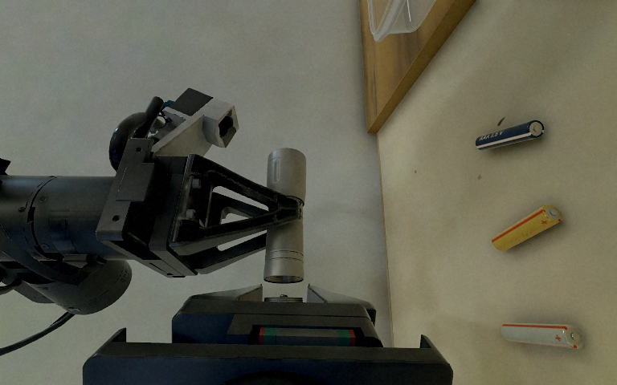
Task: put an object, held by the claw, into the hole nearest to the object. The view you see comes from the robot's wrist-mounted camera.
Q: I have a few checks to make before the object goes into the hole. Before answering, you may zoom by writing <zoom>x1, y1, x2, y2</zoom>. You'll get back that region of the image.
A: <zoom>220, 250, 320, 350</zoom>
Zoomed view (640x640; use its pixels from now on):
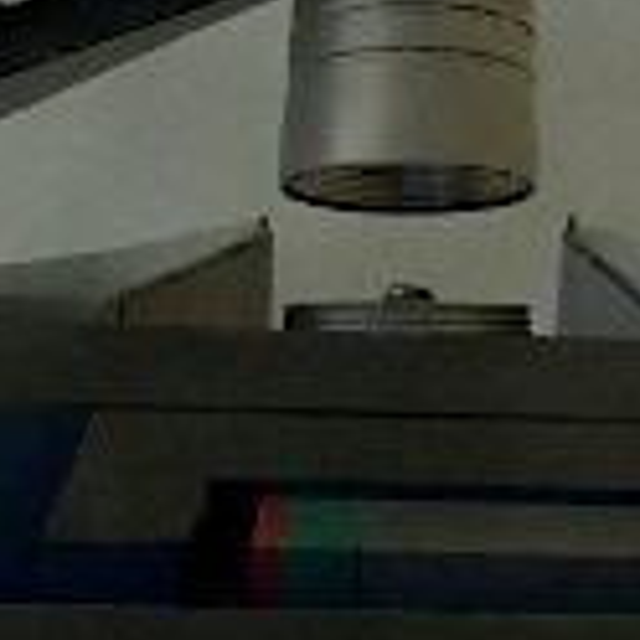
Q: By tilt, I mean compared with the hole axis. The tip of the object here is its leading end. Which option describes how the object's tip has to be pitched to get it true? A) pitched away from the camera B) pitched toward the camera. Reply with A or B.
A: A
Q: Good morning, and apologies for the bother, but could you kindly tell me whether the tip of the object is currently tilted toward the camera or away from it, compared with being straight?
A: Toward
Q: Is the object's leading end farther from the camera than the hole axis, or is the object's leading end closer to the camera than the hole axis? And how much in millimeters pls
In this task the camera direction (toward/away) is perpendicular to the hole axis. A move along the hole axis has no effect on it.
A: Can't tell exactly from this view: somewhere between 15 mm closer and 4 mm closer. I'd look again from closer, or from another side.
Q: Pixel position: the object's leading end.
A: (409, 283)
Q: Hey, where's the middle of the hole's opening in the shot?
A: (409, 190)
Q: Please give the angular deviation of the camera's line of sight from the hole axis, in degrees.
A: 79
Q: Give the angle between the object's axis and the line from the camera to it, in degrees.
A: 88
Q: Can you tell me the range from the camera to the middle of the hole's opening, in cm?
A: 18.9 cm
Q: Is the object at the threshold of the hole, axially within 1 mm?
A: No
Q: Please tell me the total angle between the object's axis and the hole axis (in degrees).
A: 7
